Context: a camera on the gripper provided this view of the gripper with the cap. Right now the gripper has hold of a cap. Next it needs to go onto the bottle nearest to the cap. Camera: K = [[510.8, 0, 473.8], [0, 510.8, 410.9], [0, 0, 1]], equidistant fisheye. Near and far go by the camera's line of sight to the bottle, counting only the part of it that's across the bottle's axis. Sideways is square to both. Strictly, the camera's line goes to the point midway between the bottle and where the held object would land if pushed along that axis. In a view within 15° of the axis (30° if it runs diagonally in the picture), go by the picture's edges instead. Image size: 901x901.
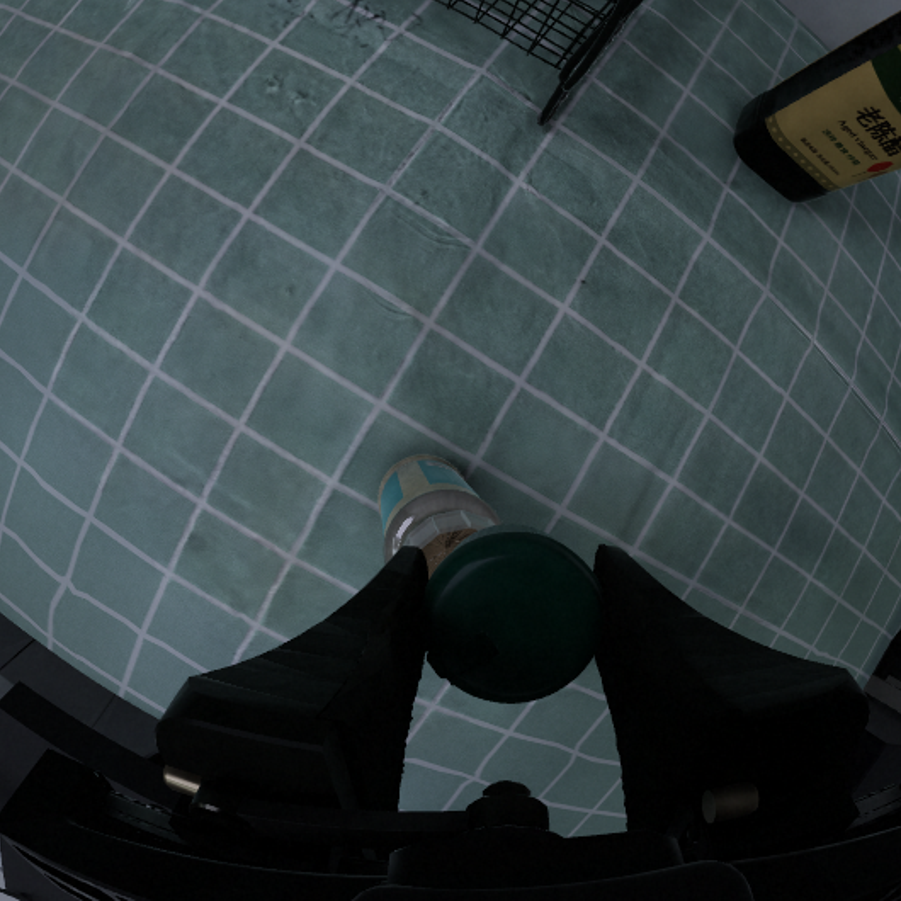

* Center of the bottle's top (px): (463, 583)
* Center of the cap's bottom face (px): (509, 591)
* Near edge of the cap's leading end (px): (478, 530)
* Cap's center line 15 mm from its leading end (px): (509, 614)
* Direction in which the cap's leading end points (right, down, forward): [0.07, 0.03, 1.00]
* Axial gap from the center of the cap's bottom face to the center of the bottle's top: 0.0081 m
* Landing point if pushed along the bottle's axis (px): (501, 579)
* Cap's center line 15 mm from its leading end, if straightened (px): (528, 619)

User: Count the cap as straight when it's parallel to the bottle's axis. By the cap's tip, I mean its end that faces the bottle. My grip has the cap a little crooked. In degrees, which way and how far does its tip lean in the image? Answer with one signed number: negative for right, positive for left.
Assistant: -11°

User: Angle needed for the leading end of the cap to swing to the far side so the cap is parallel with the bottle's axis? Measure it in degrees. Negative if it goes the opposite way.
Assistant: -12

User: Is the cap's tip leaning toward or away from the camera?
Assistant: It's leaning away from the camera.
